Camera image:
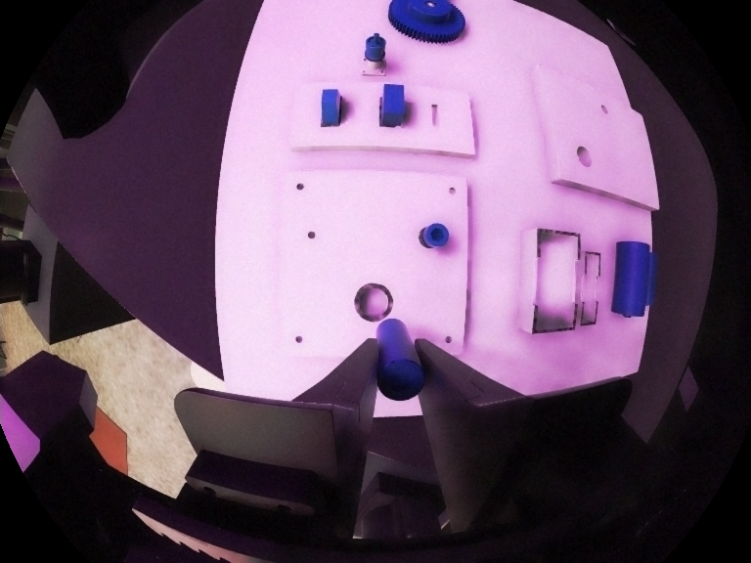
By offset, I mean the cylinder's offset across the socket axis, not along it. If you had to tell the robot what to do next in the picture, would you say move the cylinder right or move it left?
I'd say move it left.

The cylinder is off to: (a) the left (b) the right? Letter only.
b

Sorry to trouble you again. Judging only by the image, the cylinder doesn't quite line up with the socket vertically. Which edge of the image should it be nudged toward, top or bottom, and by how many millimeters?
Top, 11.1 mm

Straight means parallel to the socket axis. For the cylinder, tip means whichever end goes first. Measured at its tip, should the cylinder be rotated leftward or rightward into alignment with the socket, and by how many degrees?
Leftward, 3°

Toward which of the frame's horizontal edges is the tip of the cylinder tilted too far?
Toward the top edge
